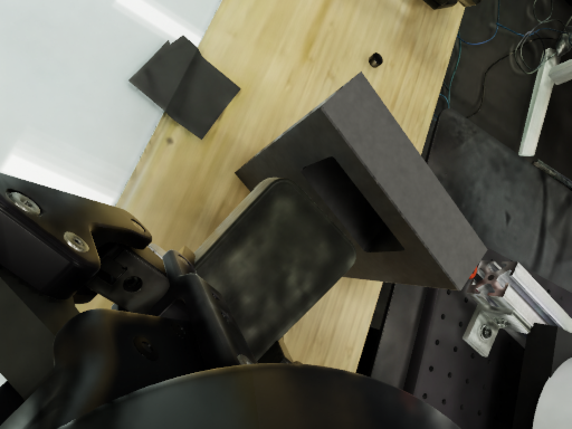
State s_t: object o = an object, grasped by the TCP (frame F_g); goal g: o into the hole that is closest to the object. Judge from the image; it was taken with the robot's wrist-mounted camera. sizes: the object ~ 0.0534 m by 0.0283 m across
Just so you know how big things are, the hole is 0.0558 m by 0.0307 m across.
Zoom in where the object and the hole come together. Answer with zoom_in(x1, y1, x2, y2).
zoom_in(190, 110, 470, 390)
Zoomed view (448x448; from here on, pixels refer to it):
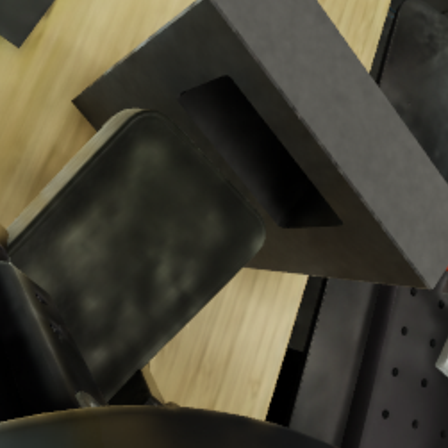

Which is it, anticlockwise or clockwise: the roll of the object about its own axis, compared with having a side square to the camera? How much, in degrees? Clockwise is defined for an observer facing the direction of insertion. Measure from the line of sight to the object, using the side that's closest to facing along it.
15° clockwise

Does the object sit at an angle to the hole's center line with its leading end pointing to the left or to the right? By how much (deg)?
1° right

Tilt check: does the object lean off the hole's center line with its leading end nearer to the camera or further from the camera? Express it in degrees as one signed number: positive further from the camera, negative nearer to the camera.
-15

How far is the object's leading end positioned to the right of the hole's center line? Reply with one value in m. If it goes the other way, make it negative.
-0.011

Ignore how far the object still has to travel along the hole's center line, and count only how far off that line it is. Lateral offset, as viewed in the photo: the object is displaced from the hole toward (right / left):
Left
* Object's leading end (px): x=203, y=160
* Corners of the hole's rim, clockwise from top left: x=174, y=96, x=225, y=71, x=347, y=228, x=279, y=228
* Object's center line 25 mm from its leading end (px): x=143, y=222
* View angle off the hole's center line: 61°
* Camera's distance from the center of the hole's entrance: 16.7 cm
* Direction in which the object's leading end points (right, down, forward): [0.70, -0.71, 0.10]
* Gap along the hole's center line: 0.011 m
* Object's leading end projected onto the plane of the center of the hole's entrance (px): x=226, y=136
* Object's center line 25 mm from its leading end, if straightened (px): x=146, y=219
